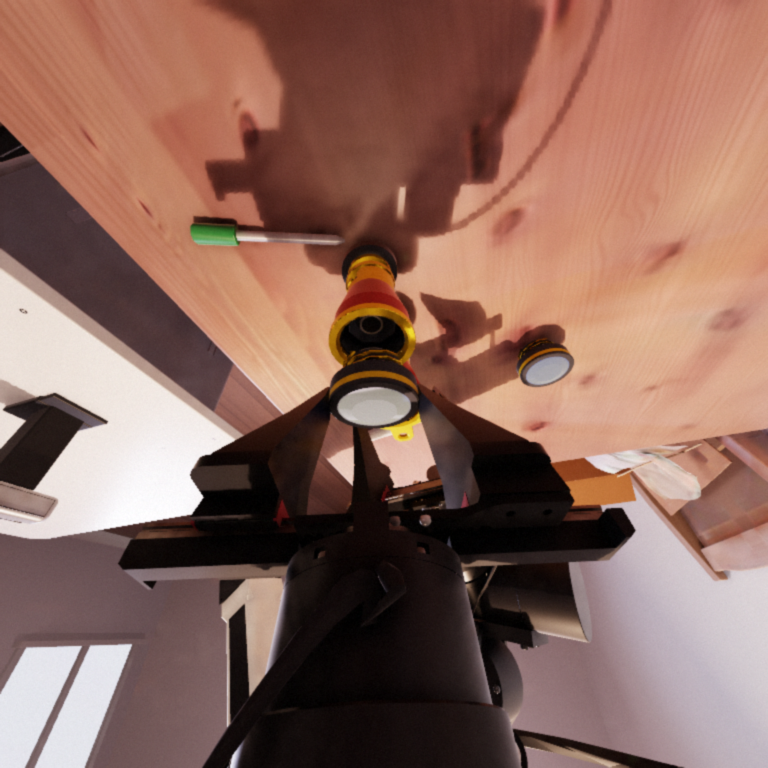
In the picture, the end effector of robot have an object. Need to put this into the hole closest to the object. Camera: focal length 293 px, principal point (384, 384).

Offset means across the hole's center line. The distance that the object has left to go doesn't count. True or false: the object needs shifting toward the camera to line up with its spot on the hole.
True
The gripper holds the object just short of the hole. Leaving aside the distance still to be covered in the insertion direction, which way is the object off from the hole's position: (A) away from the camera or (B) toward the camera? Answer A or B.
A
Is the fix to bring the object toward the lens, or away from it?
Toward the lens, 11 mm.
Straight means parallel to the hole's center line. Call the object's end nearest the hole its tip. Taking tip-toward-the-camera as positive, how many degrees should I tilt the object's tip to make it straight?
-5 degrees
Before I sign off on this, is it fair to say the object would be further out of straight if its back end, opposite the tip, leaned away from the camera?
Yes
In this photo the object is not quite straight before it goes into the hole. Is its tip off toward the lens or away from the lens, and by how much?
Toward the lens, 5°
